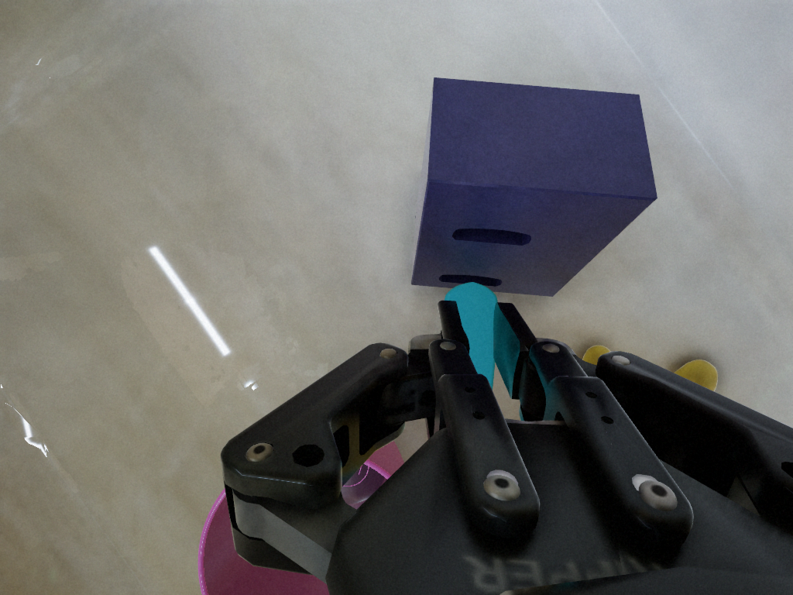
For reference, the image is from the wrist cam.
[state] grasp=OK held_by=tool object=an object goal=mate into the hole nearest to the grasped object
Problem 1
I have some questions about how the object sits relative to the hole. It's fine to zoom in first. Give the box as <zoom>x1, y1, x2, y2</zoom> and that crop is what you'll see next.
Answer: <zoom>400, 250, 530, 380</zoom>
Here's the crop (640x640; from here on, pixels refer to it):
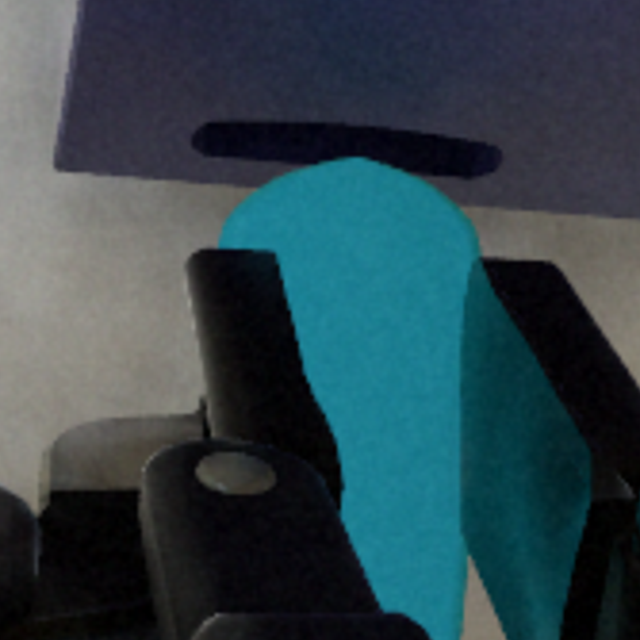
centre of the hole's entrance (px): [348, 146]
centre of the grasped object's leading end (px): [351, 161]
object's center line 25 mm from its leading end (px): [348, 459]
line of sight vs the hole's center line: 66.0°
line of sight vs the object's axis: 79.1°
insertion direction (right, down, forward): [0.08, -0.93, 0.36]
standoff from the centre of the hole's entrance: 3.1 mm
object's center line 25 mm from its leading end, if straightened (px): [347, 447]
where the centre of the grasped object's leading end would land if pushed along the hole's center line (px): [351, 128]
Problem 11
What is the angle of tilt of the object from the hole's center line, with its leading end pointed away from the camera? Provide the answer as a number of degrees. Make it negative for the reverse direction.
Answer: -12.7
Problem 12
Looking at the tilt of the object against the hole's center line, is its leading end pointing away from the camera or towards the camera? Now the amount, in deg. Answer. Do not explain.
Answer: towards, 12.7°
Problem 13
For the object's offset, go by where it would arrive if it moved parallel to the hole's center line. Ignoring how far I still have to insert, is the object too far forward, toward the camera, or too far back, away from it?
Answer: It's too far forward.
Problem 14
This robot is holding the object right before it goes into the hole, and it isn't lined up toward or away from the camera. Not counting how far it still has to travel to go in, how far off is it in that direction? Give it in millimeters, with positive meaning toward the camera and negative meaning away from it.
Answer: +3.8 mm
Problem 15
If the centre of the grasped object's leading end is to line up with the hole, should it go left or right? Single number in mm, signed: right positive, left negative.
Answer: -0.3
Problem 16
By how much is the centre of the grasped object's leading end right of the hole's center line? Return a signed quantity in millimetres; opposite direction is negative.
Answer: +0.3
